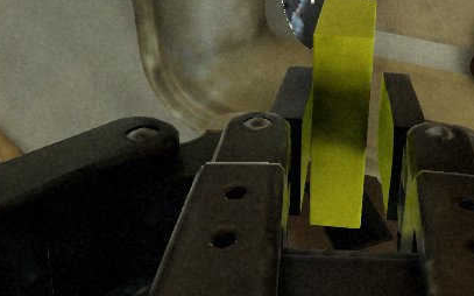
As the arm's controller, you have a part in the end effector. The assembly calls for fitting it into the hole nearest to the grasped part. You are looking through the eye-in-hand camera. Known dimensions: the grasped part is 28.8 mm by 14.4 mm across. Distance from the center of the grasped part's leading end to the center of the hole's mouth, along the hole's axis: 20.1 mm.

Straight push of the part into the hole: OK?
No. Turn the part 26° counterclockwise, as seen from its back end. Shift the part 2.5 mm right and 14.6 mm away from the camera. Then guide it straight in.
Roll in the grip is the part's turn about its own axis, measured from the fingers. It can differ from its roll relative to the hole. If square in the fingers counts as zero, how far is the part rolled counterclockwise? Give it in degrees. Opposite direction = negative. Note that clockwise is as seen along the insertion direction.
-3
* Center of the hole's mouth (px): (345, 209)
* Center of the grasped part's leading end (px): (338, 193)
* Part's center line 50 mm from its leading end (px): (346, 44)
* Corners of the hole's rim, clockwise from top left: (305, 185), (352, 174), (390, 236), (337, 252)
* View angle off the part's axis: 50°
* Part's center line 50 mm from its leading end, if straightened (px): (345, 46)
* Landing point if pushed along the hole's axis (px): (336, 241)
